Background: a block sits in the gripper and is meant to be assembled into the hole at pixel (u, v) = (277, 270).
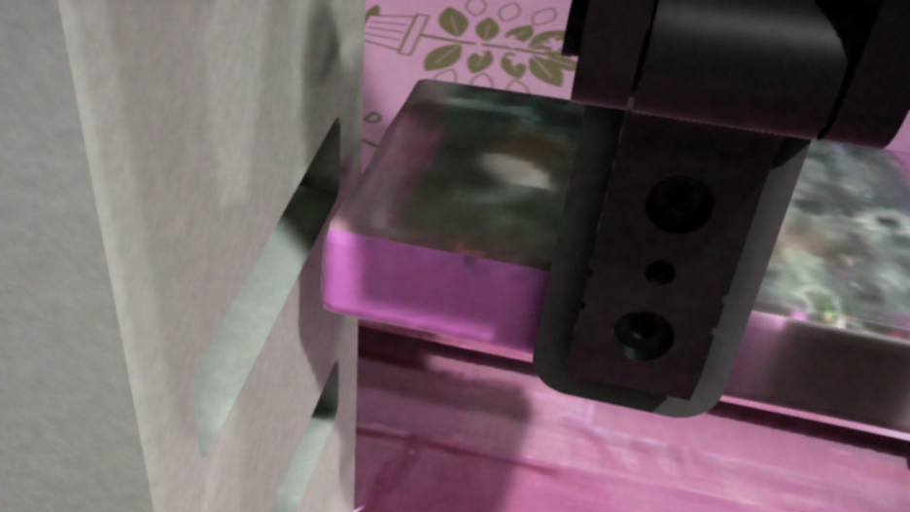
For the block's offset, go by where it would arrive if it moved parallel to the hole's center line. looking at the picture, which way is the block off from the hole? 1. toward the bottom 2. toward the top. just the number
2
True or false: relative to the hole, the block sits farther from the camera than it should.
True
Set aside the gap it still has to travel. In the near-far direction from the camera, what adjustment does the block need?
Move it nearer the camera.
